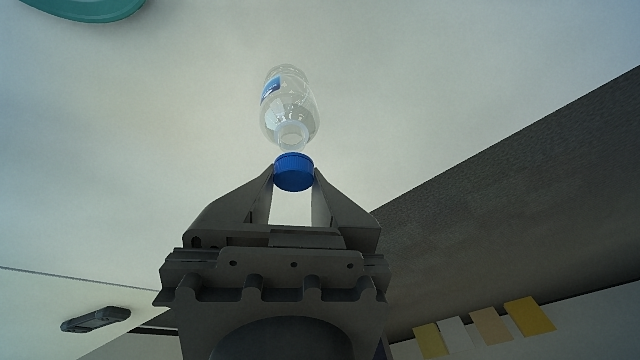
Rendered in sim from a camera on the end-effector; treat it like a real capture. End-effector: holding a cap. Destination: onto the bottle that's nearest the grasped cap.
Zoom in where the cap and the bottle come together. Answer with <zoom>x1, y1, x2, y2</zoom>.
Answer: <zoom>250, 100, 350, 200</zoom>
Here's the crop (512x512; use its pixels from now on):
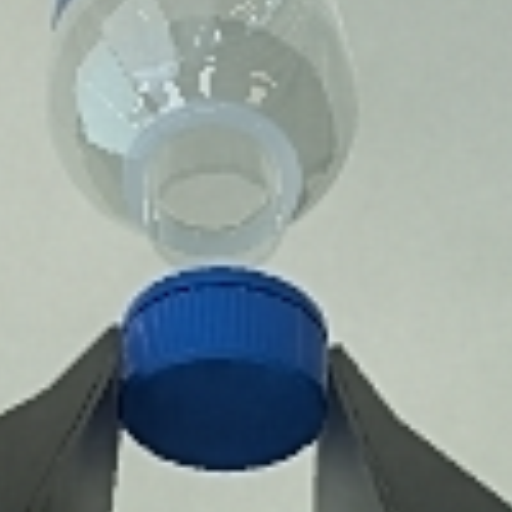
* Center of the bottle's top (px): [216, 224]
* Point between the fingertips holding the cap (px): [233, 374]
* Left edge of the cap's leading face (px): [123, 336]
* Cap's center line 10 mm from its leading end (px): [224, 389]
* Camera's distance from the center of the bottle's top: 18.7 cm
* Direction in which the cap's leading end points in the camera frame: [-0.05, -0.82, 0.58]
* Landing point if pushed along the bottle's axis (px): [215, 213]
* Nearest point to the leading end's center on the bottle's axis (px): [227, 346]

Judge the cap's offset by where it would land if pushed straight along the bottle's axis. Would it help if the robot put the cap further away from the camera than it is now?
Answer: Yes

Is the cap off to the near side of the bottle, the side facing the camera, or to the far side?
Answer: near
